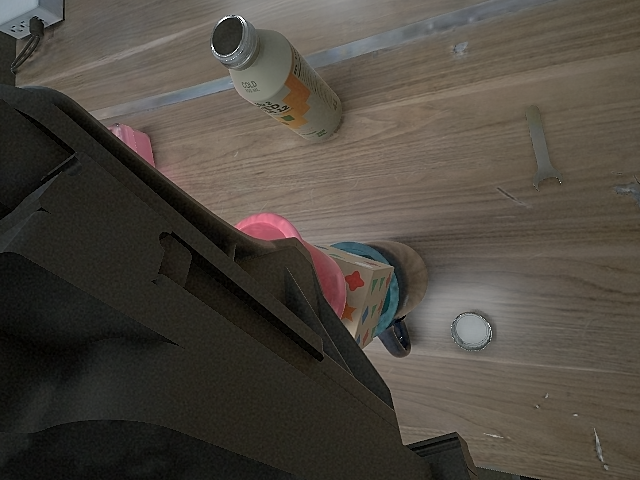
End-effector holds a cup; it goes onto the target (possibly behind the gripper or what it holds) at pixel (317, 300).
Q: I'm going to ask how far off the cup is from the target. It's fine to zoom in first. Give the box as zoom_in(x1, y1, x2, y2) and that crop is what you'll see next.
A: zoom_in(230, 170, 490, 430)
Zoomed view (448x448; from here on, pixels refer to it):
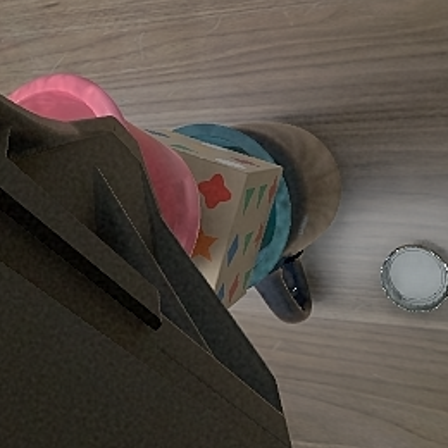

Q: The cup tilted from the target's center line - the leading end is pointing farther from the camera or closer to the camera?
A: Closer

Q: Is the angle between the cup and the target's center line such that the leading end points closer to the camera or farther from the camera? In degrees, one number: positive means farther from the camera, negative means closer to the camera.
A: -10.6
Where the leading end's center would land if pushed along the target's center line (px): x=153, y=215
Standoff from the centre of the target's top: 0.015 m
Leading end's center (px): x=135, y=220

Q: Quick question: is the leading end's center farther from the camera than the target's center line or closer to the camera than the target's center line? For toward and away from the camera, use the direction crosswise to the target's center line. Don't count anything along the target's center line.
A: Closer

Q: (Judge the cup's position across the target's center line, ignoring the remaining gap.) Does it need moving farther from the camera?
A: Yes.
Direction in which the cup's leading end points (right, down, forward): [0.61, 0.27, 0.74]

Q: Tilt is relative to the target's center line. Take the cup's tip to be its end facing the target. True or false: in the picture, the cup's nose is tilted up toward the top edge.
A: False
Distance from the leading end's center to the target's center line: 0.004 m
